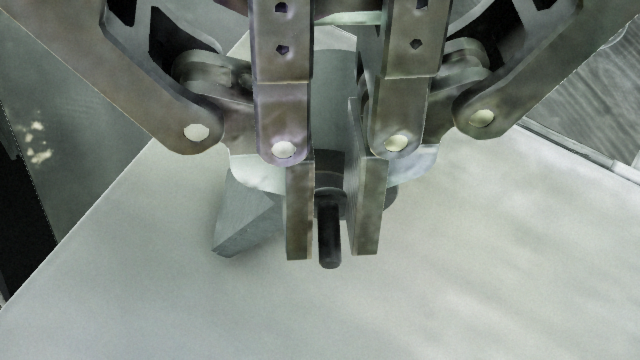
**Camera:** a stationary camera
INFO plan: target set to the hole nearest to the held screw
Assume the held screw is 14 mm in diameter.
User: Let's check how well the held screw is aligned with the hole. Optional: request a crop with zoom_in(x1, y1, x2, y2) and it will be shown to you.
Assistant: zoom_in(240, 100, 430, 290)
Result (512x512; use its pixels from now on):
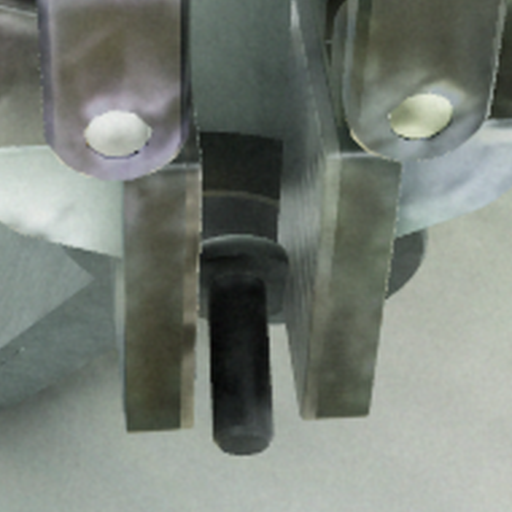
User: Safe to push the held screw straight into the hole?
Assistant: No. Tilt the held screw's tail end 9 degrees left, pivoting on its leading end. Shift the held screw 11 mm away from the camera. Then guide it straight in.
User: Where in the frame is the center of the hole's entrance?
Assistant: (234, 235)
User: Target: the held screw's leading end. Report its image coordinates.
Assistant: (234, 251)
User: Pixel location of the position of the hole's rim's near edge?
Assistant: (239, 196)
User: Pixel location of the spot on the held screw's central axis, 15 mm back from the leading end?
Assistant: (241, 384)
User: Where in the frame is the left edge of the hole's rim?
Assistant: (160, 225)
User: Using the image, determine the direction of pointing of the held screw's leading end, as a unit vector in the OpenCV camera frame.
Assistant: [-0.04, -0.86, 0.51]
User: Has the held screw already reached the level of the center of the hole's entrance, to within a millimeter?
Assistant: No
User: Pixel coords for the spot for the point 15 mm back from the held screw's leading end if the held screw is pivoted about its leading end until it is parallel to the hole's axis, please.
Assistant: (218, 383)
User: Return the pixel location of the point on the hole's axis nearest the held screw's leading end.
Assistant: (226, 301)
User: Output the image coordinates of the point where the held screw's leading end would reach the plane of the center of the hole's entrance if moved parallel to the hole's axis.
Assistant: (243, 183)
